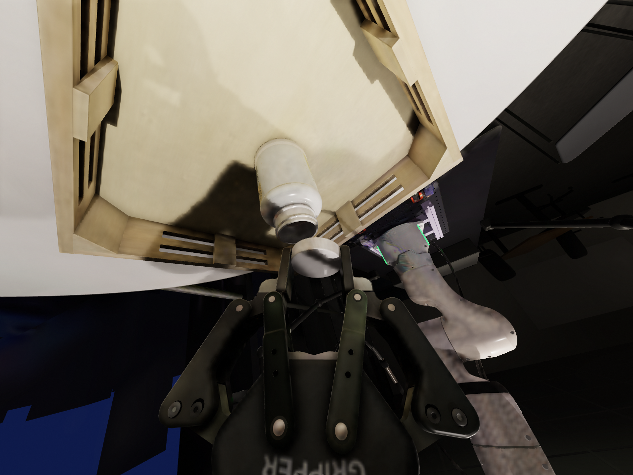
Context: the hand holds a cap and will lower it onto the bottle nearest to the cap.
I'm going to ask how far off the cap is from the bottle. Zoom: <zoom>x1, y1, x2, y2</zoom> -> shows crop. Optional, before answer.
<zoom>260, 180, 360, 280</zoom>
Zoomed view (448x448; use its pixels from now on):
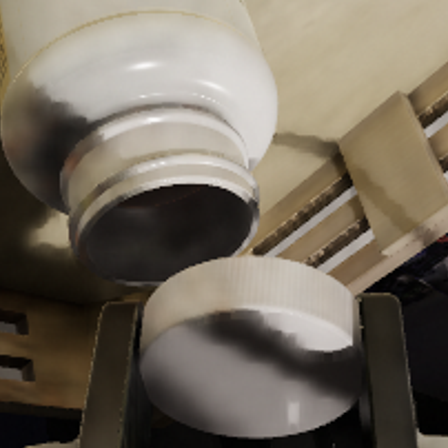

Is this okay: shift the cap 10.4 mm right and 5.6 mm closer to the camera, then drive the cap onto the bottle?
Not yet. That move goes the wrong way. Tilt the cap's tail end 14° right and 11° farther from the camera, pivoting on its leading end. Move the cap 10.4 mm left and 5.6 mm closer to the camera. Then push it straight on.
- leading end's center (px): (253, 329)
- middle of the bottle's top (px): (170, 237)
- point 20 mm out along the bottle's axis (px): (193, 328)
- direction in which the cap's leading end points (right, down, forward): [0.02, -0.74, 0.67]
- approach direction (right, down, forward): [-0.25, -0.82, 0.52]
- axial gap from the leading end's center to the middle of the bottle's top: 20.6 mm
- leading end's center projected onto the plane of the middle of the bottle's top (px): (227, 238)
